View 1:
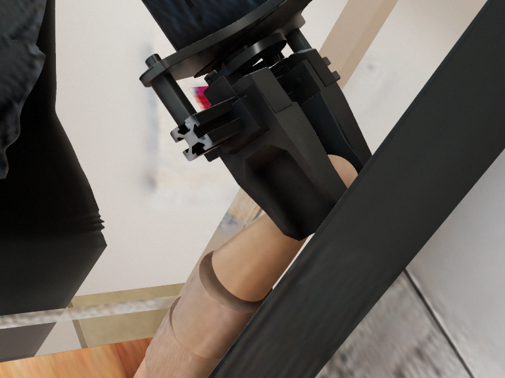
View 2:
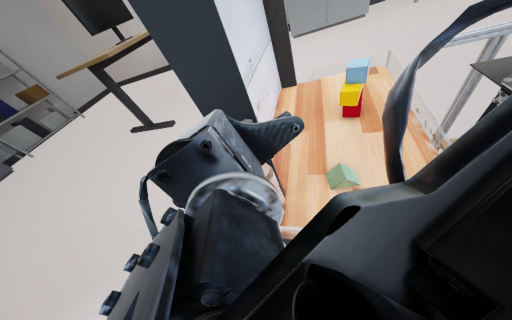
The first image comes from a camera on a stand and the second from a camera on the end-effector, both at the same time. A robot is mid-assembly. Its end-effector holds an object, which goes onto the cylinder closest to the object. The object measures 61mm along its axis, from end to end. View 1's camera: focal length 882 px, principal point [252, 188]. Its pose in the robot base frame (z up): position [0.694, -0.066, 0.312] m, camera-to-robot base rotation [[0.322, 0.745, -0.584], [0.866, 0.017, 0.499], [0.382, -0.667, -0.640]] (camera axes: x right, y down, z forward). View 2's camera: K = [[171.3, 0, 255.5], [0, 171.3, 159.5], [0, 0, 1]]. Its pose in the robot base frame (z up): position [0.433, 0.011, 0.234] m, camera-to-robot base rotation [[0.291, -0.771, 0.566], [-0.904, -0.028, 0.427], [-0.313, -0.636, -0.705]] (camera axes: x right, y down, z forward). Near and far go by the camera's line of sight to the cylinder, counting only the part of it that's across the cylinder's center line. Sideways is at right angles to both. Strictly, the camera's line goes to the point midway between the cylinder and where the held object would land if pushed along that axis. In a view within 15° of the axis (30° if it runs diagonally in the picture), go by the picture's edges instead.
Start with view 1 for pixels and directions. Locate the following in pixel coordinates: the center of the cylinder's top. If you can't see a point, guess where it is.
[236, 279]

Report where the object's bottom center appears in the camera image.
[239, 273]

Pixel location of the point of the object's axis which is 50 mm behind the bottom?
[327, 187]

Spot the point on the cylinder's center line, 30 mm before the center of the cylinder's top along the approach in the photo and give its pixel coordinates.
[269, 226]

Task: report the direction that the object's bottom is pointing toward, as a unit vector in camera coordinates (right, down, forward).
[-0.58, 0.61, 0.54]

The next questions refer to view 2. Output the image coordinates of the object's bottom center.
[260, 172]

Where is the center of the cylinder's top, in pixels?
[261, 173]

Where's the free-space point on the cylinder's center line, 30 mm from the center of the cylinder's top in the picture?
[252, 156]

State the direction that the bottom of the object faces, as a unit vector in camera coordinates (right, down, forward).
[0.49, 0.66, 0.57]

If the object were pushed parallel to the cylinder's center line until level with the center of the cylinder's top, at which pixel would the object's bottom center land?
[261, 174]

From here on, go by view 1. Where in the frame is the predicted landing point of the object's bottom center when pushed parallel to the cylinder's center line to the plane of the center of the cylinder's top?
[236, 279]

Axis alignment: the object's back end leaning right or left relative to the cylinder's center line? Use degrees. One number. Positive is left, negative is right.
-11

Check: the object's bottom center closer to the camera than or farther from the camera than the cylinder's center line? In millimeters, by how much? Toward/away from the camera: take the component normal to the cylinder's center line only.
farther, 0.2 mm

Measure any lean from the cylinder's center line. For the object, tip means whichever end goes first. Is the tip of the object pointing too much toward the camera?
Yes

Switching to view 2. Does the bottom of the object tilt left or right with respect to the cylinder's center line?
right

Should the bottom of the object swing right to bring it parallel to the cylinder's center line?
no

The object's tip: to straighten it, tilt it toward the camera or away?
Away, by 10°.

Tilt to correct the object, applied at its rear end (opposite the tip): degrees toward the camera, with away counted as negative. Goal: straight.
10°
